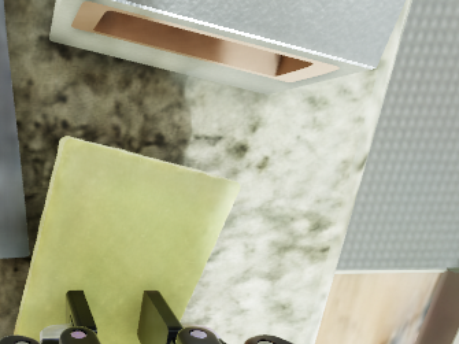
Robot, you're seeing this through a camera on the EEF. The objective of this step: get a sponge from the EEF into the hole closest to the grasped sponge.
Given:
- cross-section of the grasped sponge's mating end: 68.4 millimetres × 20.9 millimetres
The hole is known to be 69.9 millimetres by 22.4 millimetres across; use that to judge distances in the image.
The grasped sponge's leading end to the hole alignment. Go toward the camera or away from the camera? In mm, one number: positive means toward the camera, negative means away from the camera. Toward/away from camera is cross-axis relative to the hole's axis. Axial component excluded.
4.6
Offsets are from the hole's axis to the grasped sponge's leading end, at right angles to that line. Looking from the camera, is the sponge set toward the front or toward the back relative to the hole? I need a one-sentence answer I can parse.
It is set toward the back.
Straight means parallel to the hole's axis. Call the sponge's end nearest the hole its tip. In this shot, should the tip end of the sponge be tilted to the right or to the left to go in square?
It should be tilted to the left.
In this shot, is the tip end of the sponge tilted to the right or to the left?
It's tilted to the right.
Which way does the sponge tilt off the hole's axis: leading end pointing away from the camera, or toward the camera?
Toward
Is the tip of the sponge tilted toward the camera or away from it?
toward
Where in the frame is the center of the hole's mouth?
(200, 46)
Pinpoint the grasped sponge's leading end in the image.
(150, 157)
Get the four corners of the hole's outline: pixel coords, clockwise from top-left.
(106, 8), (317, 64), (275, 77), (92, 30)
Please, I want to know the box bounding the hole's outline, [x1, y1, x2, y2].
[92, 8, 317, 77]
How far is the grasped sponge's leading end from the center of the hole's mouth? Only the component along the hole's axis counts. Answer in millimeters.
35.5 mm
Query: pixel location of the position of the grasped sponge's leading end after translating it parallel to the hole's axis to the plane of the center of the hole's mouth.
(181, 48)
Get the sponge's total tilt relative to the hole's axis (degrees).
6°
